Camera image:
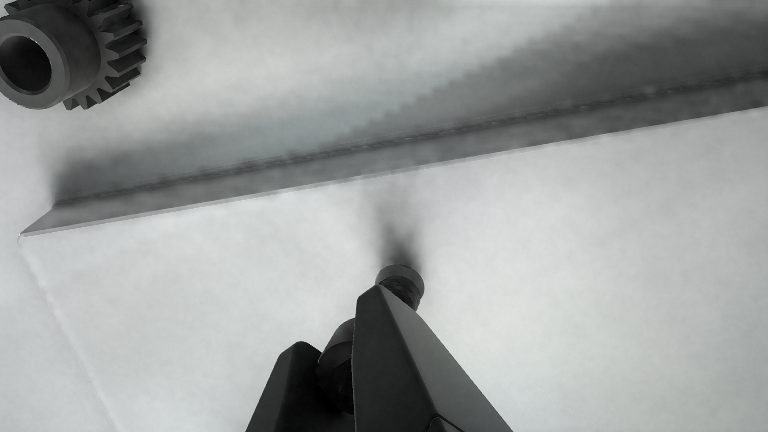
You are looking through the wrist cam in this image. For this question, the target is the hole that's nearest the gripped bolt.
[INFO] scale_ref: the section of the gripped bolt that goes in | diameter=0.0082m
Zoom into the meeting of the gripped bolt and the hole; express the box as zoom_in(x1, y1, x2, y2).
zoom_in(340, 250, 440, 350)
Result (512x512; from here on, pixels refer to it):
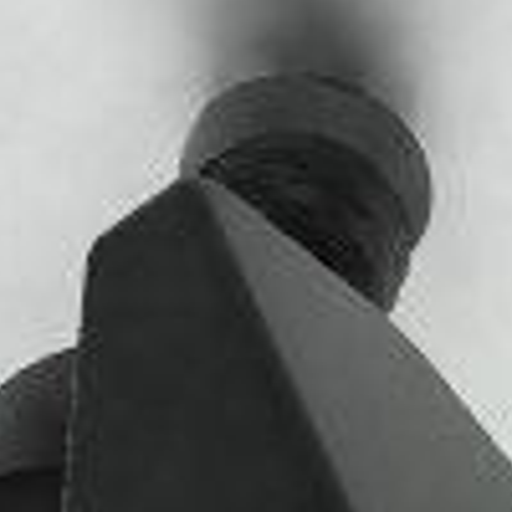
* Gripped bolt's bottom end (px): x=298, y=231
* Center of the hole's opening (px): x=304, y=185
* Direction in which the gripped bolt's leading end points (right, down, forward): [0.22, -0.33, 0.92]
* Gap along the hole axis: 2.8 mm
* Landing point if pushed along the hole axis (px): x=311, y=188
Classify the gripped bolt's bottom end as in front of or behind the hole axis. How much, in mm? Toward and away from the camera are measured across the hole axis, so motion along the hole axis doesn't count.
0.0 mm
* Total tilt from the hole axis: 8 deg
